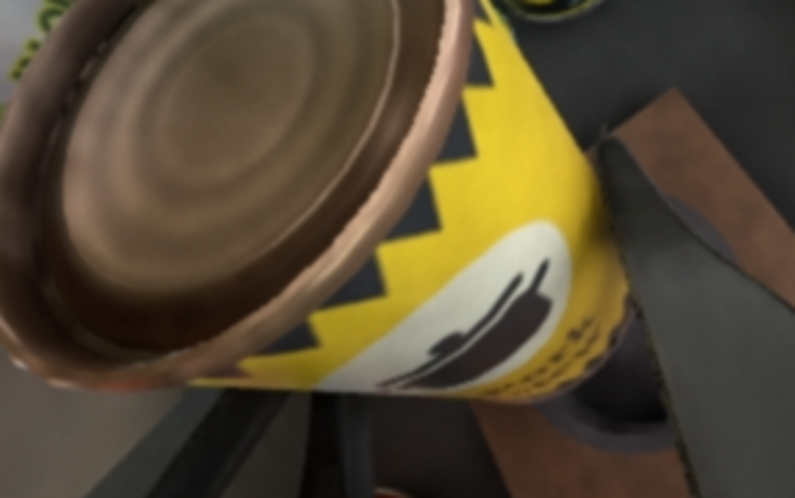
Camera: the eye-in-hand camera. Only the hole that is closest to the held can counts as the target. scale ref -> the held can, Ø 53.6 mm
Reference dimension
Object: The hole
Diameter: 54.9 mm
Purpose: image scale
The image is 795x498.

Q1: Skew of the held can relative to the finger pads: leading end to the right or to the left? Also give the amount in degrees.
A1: 0°

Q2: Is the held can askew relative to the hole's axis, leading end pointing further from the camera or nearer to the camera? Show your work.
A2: Leading end at (518, 272)
50 mm back along its center line: (403, 200)
If it were straight, that would be at (375, 254)
The difference has a component of 18.6 px nearer to the camera
At about 5.51 px/mm, that's 18.6 / 5.51 = 3.4 mm
Its back end leans asin(3.4 / 50) = 4° that way, so its leading end points further from the camera
Answer: further

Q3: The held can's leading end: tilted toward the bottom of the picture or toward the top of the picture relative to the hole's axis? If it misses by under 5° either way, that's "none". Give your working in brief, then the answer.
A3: Leading end at (518, 272)
50 mm back along its center line: (403, 200)
If it were straight, that would be at (375, 254)
The difference has a component of 54.7 px toward the top of the picture
At about 6.87 px/mm, that's 54.7 / 6.87 = 8.0 mm
Its back end leans asin(8.0 / 50) = 9° that way, so its leading end points toward the bottom of the picture
Answer: down

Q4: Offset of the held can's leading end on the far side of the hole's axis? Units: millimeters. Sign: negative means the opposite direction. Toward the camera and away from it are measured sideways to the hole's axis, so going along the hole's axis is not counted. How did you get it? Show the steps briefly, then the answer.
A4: Leading end at (518, 272), hole at (614, 311)
Gap along the axis ≈ 23.2 mm
Pushed straight in, it lands at (555, 277)
Its miss has a component of 60.0 px further from the camera
Scale that way ≈ 3.77 px/mm
Offset = 60.0 / 3.77 = 15.9 mm
Answer: 15.9

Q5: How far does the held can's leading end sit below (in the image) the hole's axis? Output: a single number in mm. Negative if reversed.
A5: -7.3

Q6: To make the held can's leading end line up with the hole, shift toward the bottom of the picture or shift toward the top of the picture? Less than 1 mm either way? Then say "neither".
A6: down
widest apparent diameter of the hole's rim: 235 px
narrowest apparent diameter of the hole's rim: 217 px
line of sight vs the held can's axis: 23°
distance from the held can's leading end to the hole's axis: 17.5 mm
